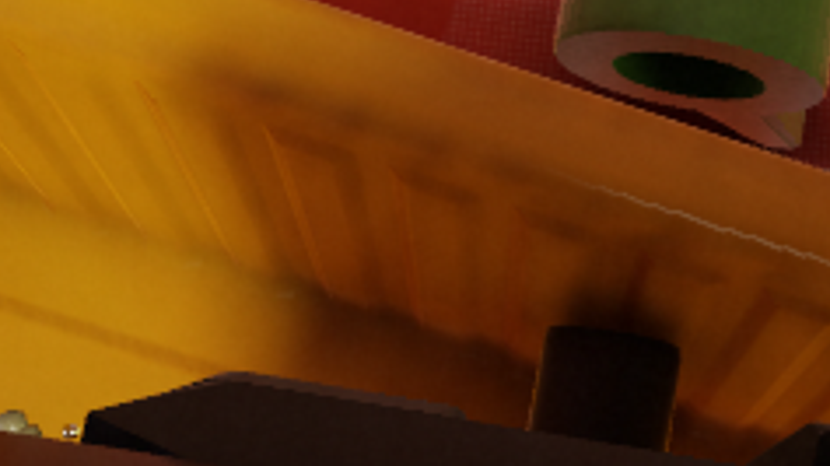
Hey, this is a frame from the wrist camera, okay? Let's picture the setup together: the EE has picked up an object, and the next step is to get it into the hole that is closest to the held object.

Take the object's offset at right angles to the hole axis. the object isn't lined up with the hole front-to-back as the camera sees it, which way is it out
back, away from the camera
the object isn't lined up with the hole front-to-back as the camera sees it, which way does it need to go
forward, toward the camera
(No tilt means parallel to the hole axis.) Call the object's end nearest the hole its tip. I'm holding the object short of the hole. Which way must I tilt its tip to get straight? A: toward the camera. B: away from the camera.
A
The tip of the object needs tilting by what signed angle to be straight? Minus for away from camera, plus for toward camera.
+3.5°
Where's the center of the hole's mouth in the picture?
x=688, y=77
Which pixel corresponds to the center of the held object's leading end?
x=614, y=334
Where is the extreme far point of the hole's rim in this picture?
x=684, y=96
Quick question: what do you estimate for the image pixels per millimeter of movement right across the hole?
7.4
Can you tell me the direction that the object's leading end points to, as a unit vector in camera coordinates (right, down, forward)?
[0.16, -0.97, 0.17]
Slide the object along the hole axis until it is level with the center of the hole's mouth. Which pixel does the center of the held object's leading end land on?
x=657, y=83
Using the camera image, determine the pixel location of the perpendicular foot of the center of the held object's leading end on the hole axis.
x=644, y=339
